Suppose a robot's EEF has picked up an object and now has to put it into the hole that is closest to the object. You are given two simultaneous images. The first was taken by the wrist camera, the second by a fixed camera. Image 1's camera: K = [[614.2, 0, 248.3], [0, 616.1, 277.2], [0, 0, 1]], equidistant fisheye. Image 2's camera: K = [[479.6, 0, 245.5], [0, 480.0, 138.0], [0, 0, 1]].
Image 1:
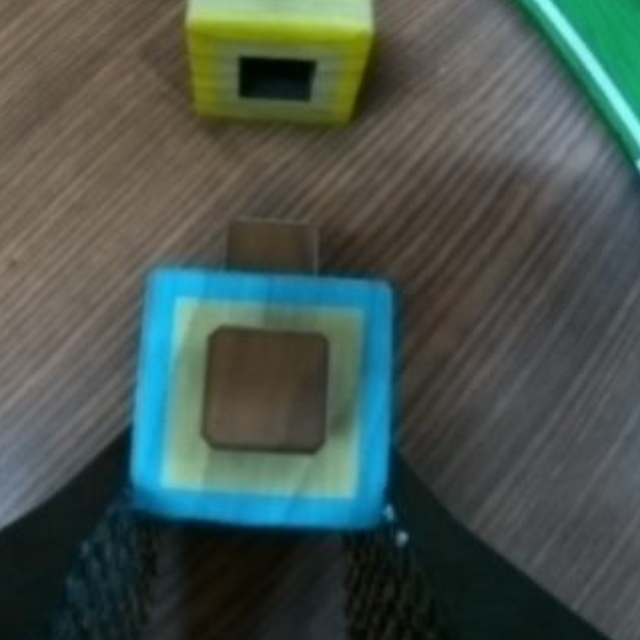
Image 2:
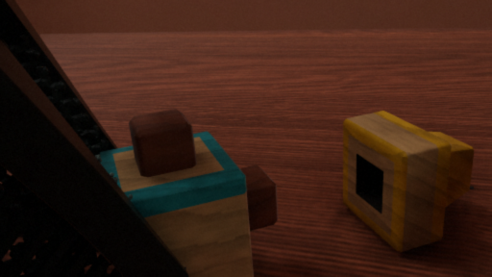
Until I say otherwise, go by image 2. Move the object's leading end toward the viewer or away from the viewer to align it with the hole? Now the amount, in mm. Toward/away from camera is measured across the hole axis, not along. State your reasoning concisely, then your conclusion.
Image 2: leading end at [269, 193], hole at [368, 183]
Image 1: leading end at [271, 232], hole at [276, 80]
Let g be the gap along the axis, d the offset away from image 2's camera, and s the offset downward in image 2
s ≈ -4.1 mm
In image 2 it looks 26.3 mm out along the axis: 0.87 g + 0.49 d + 0.01 s = 26.3
In image 1 it looks 0.4 mm across the axis (right is positive): -0.86 d + 0.51 s = 0.4
Solving: g = 31.9 mm, d = -2.9 mm
Answer: 2.9 mm away

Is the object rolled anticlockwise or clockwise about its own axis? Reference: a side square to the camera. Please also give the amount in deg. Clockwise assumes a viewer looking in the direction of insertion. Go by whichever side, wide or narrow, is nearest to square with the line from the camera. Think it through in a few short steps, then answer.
Across its leading end, its midline runs from [268, 171] to [271, 214]
Square to the camera, that would run from [263, 169] to [275, 217]
So it's rolled about 30° clockwise
Answer: 30° clockwise

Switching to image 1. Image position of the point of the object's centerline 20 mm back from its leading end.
[264, 359]

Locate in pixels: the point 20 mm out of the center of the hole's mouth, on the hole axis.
[271, 177]

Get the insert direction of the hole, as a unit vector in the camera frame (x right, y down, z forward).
[0.06, -0.96, 0.27]

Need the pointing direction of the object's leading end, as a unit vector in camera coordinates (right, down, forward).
[0.06, -0.96, 0.28]

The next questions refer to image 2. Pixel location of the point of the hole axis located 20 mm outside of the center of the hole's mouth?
[308, 198]

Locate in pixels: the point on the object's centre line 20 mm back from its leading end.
[199, 210]

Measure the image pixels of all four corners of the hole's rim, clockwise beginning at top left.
[356, 153], [383, 171], [381, 214], [355, 193]

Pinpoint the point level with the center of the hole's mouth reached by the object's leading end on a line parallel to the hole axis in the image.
[369, 168]

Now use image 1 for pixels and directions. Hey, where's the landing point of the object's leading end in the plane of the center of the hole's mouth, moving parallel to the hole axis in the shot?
[279, 64]
